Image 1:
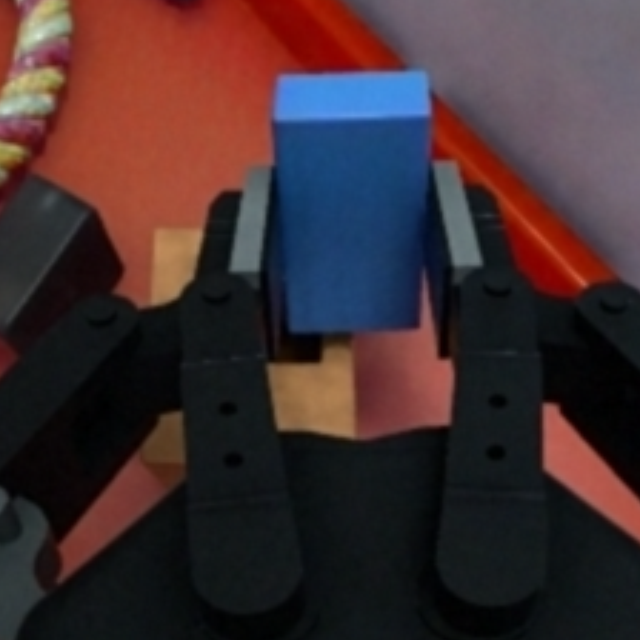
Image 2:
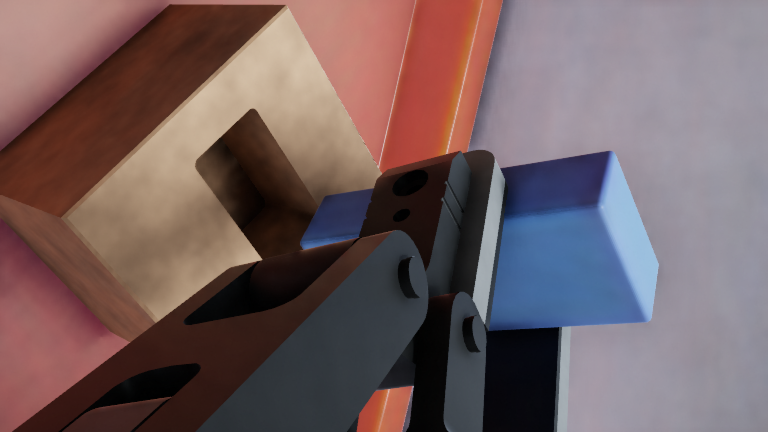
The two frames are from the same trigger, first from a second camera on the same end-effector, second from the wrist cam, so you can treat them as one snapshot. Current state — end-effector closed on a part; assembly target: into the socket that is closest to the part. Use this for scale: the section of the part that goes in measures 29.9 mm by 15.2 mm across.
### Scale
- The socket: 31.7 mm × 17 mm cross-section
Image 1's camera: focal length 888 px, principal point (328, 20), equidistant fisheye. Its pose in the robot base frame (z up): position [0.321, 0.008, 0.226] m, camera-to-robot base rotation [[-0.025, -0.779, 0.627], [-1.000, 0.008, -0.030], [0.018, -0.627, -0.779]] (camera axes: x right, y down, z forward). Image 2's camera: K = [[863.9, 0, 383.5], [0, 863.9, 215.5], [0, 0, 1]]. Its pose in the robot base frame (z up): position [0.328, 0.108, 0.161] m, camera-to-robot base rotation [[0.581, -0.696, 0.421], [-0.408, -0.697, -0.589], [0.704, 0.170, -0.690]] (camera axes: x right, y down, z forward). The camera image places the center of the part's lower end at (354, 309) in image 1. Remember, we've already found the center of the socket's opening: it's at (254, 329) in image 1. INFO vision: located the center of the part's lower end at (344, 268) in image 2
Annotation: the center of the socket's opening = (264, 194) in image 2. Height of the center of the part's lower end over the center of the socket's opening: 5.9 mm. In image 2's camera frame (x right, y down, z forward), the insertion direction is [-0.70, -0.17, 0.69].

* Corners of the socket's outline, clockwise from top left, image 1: (189, 295), (321, 295), (323, 363), (186, 363)
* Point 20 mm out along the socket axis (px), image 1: (249, 299)
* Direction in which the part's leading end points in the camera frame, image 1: [0.04, 0.87, 0.49]
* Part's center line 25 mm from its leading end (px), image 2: (450, 254)
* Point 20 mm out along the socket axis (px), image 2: (331, 210)
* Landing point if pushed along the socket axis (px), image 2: (325, 262)
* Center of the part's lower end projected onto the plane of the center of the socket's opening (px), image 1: (353, 317)

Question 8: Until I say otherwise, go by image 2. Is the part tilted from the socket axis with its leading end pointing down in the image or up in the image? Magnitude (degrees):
20 degrees down

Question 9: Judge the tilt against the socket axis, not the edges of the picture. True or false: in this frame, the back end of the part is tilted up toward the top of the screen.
True

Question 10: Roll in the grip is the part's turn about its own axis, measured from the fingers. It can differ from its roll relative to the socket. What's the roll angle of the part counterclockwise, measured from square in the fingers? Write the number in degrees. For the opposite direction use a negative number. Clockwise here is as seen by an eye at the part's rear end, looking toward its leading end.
0

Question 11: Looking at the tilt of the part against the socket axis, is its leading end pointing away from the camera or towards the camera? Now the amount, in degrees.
10 degrees towards

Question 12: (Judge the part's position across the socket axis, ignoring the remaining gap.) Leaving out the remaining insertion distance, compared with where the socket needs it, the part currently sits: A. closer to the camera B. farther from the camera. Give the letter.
B

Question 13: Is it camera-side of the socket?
No.

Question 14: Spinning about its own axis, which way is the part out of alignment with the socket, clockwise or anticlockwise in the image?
It's out clockwise.

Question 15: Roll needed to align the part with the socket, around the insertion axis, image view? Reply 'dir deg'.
ccw 2

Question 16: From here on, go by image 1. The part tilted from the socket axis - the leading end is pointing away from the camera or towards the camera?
Towards

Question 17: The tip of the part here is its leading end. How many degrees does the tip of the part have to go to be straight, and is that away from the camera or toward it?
22°, away from the camera
